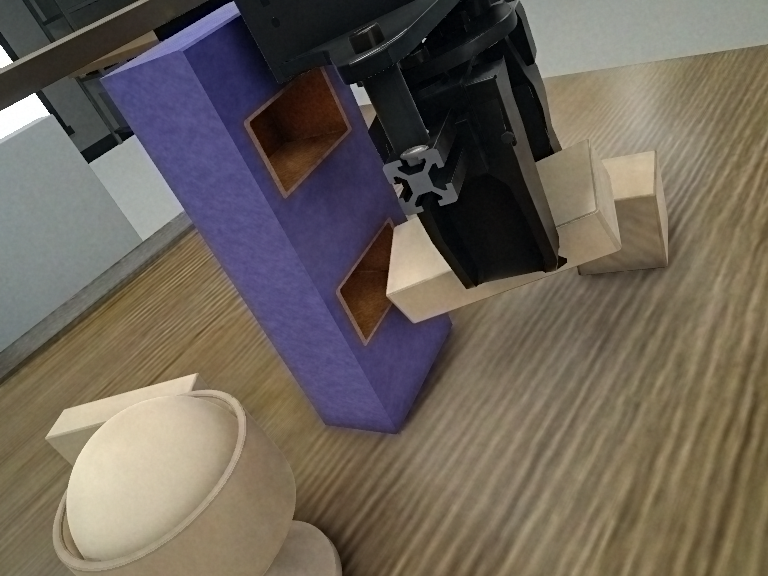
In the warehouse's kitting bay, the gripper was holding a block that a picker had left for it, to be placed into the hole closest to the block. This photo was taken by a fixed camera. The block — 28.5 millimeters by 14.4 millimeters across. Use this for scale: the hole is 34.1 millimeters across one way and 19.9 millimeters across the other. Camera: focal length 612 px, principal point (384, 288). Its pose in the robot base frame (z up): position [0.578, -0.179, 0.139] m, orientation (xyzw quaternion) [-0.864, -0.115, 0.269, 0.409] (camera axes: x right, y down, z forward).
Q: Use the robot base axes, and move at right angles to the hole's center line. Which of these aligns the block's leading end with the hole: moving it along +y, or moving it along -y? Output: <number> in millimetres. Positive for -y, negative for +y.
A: -1.0
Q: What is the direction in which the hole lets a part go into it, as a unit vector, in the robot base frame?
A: [-1.00, 0.00, 0.00]
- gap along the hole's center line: 10.2 mm
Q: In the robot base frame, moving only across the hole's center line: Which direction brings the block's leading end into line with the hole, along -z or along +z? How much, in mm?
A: 2.2 mm -z
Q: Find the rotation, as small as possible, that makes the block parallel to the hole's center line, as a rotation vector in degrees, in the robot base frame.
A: [0, 12, -13]
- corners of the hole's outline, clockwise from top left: (389, 220), (411, 269), (366, 341), (339, 290)
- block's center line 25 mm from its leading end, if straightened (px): (480, 271)
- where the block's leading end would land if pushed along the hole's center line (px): (374, 275)
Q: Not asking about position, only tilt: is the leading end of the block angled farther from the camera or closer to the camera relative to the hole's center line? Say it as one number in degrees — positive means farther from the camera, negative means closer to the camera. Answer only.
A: -3
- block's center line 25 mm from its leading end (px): (477, 243)
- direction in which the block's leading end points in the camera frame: [-0.80, 0.32, 0.50]
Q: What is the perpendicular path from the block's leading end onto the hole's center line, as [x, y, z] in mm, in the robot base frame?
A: [0.0, 1.0, -2.2]
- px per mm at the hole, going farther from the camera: 1.9
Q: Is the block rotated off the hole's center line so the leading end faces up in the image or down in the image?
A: down
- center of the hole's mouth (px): (378, 279)
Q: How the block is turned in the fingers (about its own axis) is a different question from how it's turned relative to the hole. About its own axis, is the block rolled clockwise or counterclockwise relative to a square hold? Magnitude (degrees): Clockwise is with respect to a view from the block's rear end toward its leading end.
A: 14° counterclockwise
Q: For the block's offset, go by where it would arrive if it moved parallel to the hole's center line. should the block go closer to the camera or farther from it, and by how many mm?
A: farther from the camera, 2.1 mm
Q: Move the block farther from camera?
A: Yes
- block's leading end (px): (402, 274)
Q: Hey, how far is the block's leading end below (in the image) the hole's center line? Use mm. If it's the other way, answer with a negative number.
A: -1.2
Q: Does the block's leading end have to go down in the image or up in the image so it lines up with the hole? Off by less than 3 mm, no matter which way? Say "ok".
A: ok
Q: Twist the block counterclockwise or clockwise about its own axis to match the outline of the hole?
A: clockwise
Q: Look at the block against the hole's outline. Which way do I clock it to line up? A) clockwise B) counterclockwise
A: A
